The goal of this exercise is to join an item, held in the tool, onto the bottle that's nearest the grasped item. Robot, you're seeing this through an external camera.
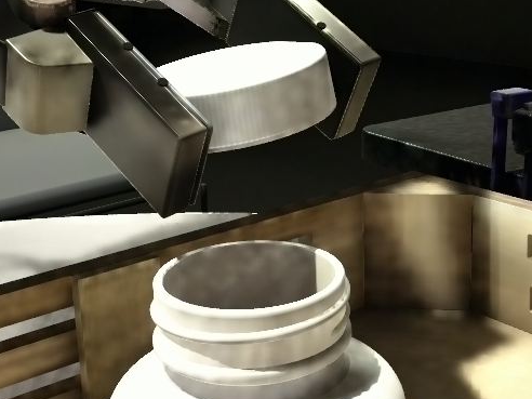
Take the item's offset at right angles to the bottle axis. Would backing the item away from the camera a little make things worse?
Yes
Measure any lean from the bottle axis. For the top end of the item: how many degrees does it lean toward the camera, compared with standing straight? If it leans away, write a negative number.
+2°
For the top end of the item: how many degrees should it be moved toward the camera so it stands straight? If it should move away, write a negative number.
-2°
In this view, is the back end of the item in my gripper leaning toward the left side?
Yes
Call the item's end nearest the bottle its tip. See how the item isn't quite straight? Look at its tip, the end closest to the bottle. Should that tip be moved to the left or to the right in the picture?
Left
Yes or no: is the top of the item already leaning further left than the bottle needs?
yes
